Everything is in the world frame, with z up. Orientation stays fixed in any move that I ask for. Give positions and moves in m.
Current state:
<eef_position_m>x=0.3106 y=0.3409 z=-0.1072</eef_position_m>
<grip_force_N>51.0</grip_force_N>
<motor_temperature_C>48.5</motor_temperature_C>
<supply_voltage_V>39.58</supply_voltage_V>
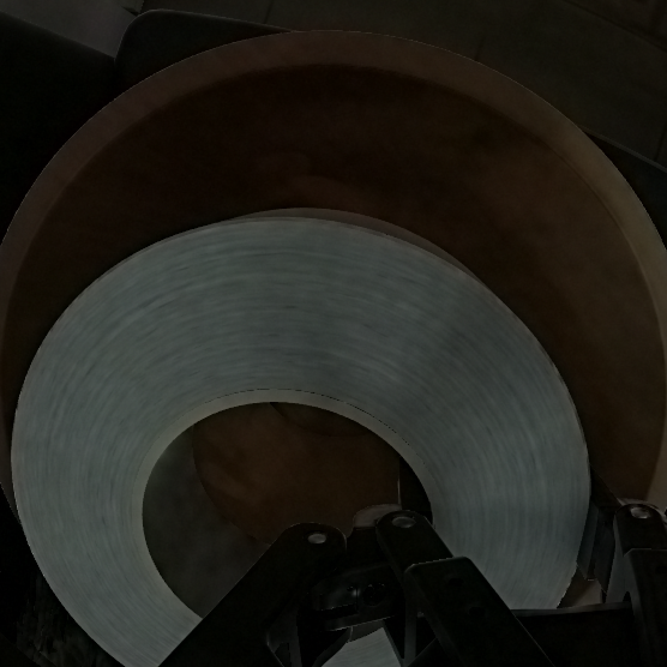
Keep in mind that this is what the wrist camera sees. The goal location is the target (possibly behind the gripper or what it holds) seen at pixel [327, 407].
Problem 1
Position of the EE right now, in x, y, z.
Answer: x=0.3106 y=0.3409 z=-0.1072
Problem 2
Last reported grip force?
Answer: 51.0 N
